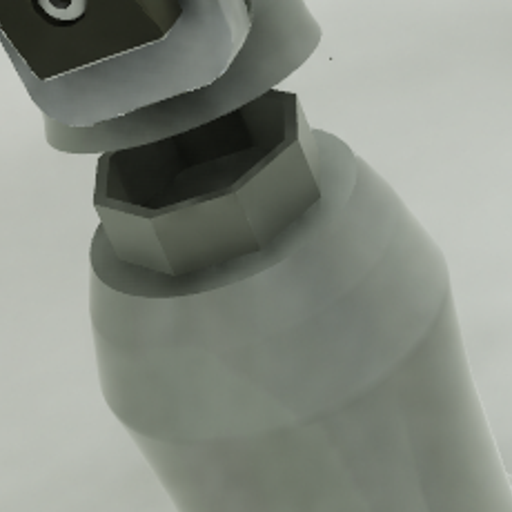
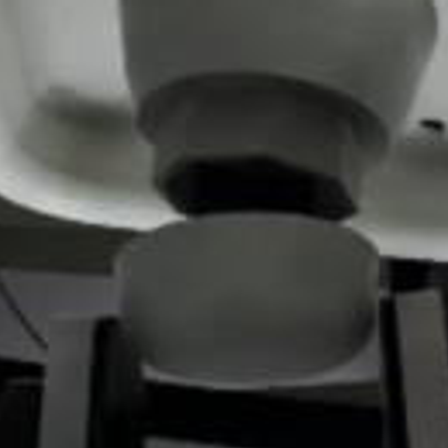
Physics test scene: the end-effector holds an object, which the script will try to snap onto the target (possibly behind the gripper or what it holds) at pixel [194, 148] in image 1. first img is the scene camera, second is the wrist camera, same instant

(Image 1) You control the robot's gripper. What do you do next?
Swing the object's tail end 9 deg to the near side, pivoting on its leading end. Move the object 1.4 mm left. Then guide it straight on.
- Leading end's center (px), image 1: (180, 81)
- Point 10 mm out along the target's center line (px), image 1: (160, 69)
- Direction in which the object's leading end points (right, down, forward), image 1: [0.40, 0.83, 0.38]
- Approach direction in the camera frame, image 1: [0.43, 0.75, 0.51]
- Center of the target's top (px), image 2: (254, 197)
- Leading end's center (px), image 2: (247, 268)
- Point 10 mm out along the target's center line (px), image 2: (243, 280)
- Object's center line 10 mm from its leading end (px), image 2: (249, 353)
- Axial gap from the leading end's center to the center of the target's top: 8.1 mm
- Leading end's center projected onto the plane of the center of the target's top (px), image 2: (255, 203)
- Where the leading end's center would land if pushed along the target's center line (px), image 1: (208, 145)
